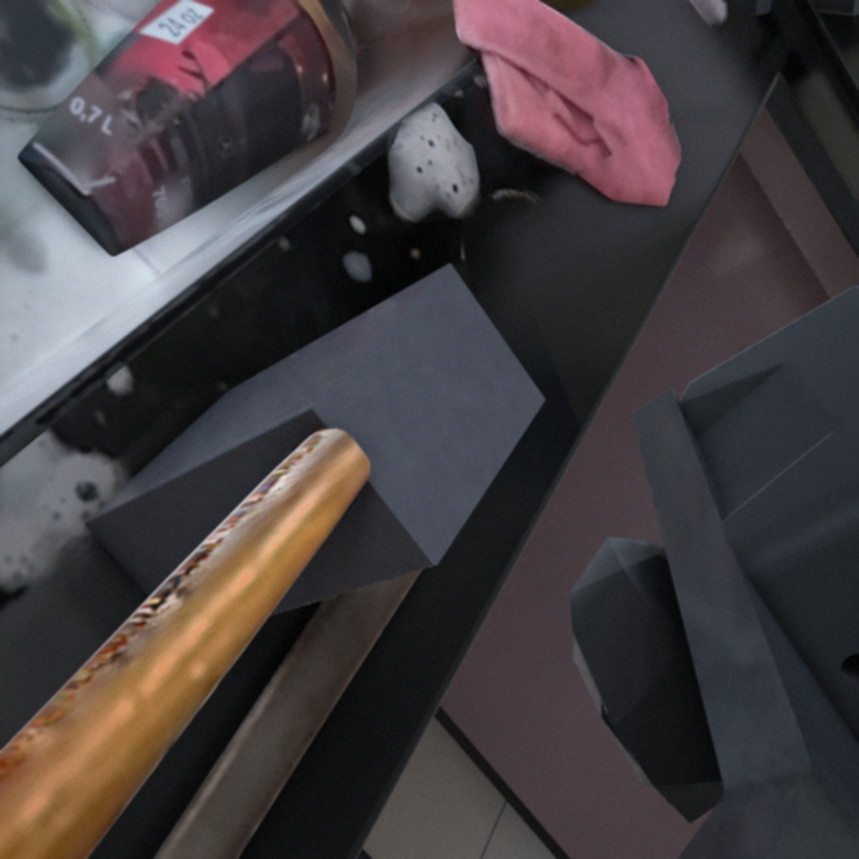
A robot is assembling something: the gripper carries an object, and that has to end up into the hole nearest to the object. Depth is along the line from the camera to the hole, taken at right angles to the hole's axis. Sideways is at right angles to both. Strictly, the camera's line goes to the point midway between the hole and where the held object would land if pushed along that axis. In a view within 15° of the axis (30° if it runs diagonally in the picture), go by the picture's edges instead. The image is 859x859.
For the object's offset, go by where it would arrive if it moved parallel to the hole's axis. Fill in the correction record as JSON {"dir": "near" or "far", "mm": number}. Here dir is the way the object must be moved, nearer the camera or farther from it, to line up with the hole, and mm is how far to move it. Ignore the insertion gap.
{"dir": "far", "mm": 10}

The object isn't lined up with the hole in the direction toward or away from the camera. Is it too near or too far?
Too near

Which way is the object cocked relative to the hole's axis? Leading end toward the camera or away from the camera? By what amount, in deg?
toward, 1°

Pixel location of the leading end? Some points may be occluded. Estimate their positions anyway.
(344, 451)

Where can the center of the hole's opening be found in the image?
(320, 480)

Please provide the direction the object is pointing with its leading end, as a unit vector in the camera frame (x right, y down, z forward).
[0.44, -0.57, 0.70]

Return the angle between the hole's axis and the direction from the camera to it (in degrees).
51°

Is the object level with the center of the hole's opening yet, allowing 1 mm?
yes

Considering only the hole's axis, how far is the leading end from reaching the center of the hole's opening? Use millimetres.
0 mm

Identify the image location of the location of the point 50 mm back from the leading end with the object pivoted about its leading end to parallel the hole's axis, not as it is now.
(146, 679)

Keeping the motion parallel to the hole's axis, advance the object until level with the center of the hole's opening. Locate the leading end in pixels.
(344, 450)
